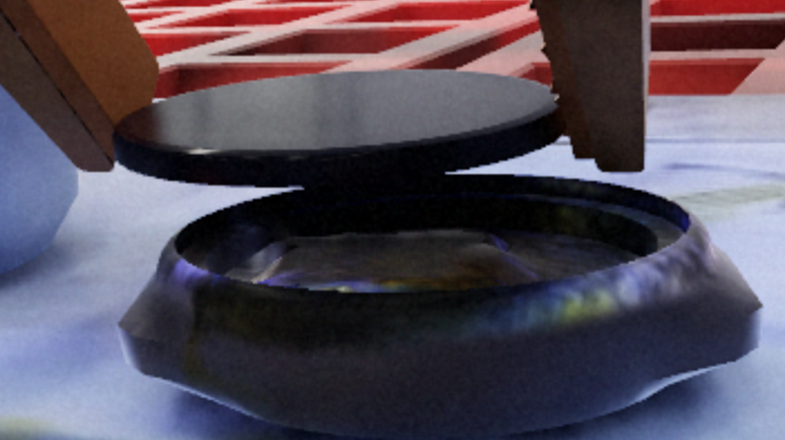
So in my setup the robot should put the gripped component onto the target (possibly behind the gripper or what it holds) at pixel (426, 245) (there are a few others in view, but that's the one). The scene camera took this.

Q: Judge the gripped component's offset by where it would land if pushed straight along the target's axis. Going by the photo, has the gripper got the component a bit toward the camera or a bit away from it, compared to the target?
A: A bit away from the camera, 15.0 mm.
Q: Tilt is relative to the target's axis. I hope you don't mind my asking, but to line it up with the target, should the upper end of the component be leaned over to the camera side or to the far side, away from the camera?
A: Far side
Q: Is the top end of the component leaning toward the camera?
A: Yes
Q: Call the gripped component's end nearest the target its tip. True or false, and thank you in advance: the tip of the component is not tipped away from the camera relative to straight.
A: False
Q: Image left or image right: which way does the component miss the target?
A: Image left
